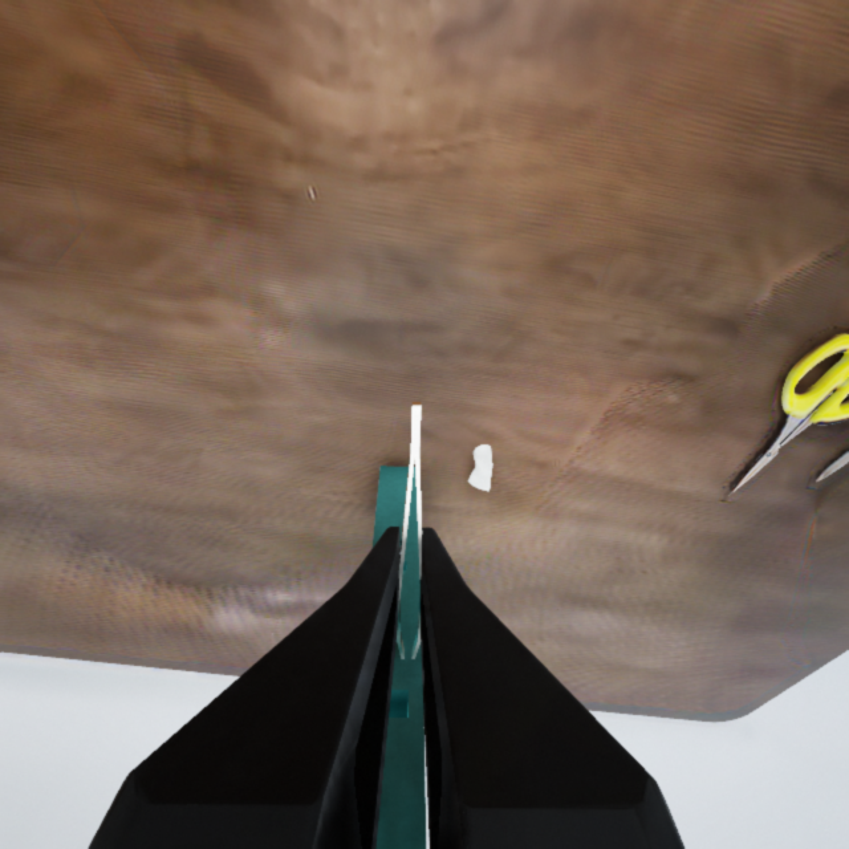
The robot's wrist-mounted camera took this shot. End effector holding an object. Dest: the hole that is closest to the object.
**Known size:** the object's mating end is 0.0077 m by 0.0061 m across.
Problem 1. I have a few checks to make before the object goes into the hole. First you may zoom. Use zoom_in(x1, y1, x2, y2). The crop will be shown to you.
zoom_in(270, 520, 490, 740)
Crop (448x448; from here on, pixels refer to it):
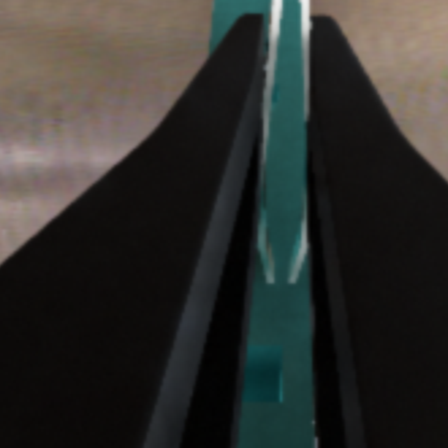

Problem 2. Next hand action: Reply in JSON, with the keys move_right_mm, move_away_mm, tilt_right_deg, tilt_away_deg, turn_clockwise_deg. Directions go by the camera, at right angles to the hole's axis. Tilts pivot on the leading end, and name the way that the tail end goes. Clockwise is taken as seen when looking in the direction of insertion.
{"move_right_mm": -4.1, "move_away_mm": -1.8, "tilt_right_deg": 1, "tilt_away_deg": -11, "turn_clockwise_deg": 0}

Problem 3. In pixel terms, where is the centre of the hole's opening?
(251, 372)

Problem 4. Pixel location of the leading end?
(281, 274)

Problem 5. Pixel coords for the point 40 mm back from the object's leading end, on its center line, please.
(288, 63)

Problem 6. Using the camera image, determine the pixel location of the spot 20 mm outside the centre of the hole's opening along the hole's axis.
(252, 316)

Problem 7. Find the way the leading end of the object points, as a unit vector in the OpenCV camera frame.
[-0.04, 0.91, 0.41]

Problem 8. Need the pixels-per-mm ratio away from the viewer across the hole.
6.7

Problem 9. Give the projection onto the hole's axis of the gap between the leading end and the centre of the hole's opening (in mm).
29 mm

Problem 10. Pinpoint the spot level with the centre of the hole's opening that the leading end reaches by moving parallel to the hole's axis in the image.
(277, 360)

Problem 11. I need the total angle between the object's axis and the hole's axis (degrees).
11 degrees
